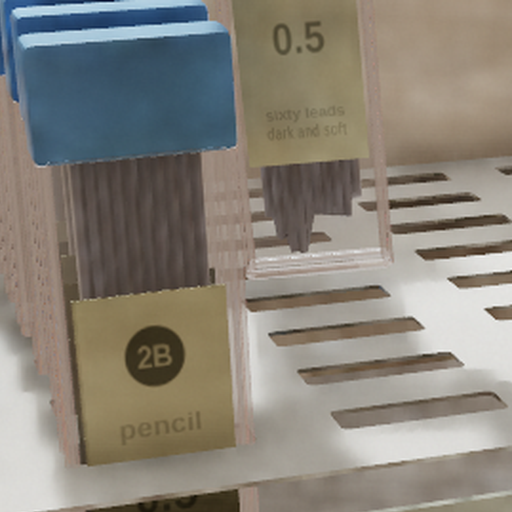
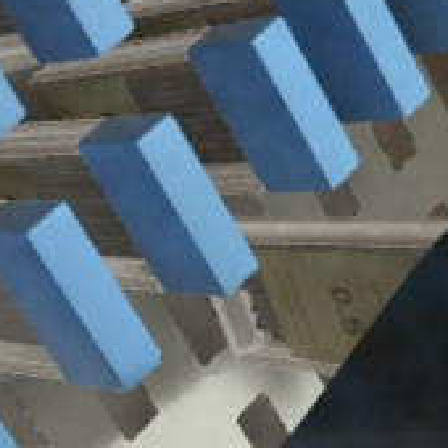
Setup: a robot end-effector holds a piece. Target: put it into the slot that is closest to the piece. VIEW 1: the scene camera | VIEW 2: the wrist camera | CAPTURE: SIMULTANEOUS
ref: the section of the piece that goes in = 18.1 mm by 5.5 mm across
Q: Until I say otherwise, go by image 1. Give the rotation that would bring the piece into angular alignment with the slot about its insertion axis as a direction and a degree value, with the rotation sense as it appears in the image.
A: anticlockwise 13 deg

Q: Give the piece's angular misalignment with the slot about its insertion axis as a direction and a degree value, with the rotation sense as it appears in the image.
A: clockwise 13 deg

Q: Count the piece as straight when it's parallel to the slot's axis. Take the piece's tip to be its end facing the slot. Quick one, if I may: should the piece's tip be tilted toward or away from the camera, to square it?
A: Toward

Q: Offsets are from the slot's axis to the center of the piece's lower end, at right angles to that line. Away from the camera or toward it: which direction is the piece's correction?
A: Toward the camera.

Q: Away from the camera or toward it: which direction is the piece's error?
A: Away from the camera.

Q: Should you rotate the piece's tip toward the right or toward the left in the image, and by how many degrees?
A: Toward the left, 3°

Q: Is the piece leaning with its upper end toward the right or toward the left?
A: Its upper end is leaning toward the left.

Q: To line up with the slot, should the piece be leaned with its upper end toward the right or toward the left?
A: Its upper end should be leaned toward the right.
